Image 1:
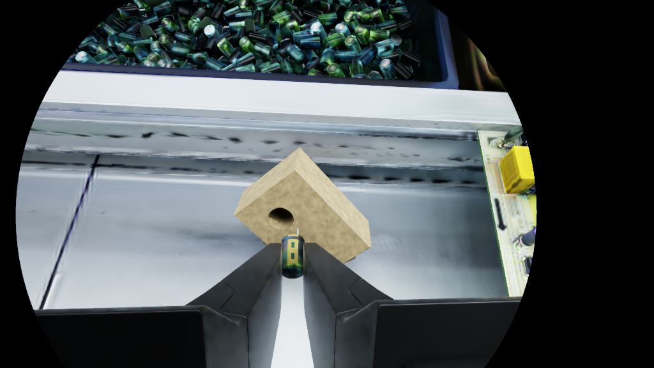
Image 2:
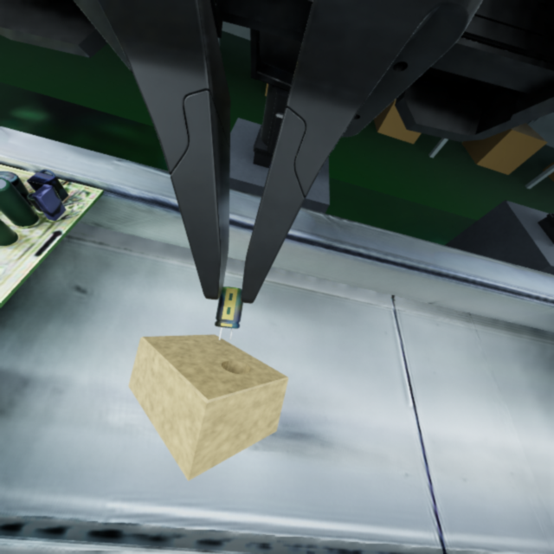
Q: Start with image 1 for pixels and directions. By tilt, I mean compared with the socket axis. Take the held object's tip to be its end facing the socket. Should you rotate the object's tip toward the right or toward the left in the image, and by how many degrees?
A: Toward the right, 7°

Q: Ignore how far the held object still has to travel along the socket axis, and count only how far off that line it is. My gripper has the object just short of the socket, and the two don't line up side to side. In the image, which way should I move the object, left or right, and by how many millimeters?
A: Left, 6 mm

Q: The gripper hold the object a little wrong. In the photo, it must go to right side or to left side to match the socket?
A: Left side

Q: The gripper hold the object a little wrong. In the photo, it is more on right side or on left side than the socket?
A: Right side

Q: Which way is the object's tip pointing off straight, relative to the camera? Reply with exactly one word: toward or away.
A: toward
